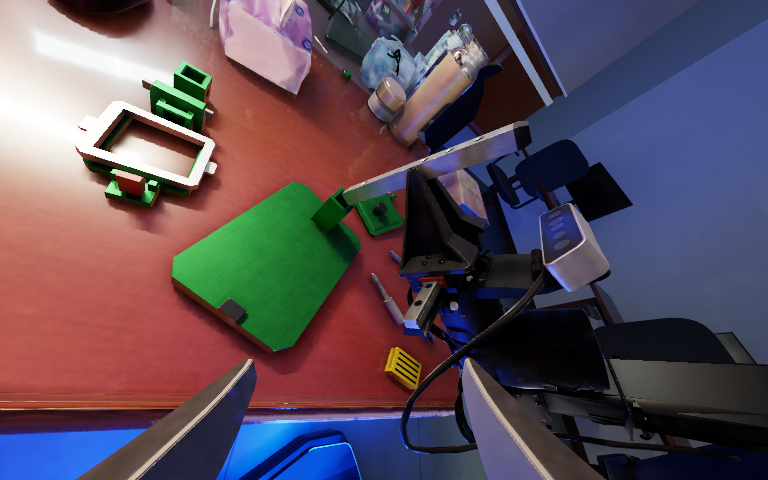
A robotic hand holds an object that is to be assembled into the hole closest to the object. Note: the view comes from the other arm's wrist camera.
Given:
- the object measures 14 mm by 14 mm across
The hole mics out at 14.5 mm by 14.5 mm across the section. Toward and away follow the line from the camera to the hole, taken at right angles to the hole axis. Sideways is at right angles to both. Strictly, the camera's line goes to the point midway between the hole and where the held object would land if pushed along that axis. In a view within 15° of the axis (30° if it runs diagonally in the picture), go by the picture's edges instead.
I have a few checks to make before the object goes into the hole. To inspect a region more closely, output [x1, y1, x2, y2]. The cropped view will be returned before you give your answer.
[310, 160, 410, 260]
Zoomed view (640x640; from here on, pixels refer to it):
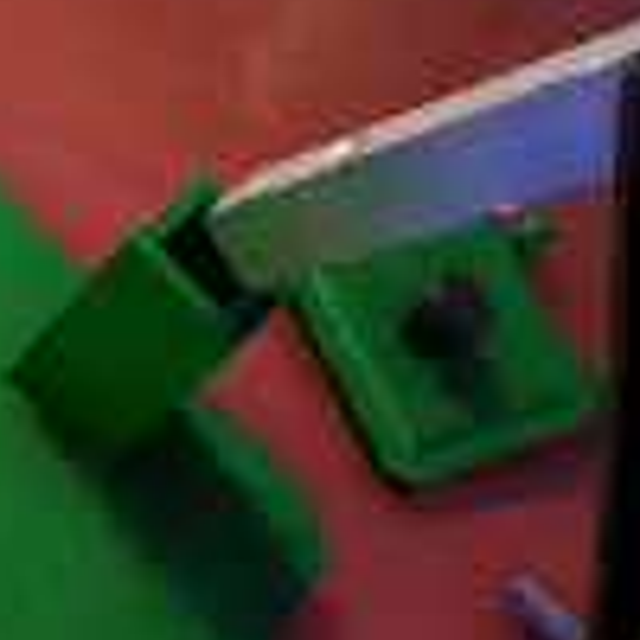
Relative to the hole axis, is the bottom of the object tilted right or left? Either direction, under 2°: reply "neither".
Left
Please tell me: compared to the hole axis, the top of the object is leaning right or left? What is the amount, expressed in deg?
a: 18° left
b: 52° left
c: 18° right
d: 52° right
c
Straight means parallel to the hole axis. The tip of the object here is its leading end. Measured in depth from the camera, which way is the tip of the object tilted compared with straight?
Away from the camera
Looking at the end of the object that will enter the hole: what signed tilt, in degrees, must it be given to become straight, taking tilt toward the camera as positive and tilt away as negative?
4°
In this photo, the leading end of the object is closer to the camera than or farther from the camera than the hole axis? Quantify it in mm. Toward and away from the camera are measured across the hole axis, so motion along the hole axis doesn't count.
1 mm closer
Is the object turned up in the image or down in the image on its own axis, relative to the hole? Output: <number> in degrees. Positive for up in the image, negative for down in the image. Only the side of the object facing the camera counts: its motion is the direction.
2
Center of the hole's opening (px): (220, 257)
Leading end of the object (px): (241, 236)
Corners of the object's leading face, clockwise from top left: (197, 218), (242, 181), (283, 252), (241, 291)
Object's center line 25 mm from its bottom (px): (359, 194)
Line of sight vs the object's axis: 48°
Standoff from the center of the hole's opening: 7 mm
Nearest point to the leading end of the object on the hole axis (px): (243, 234)
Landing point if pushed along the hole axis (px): (218, 259)
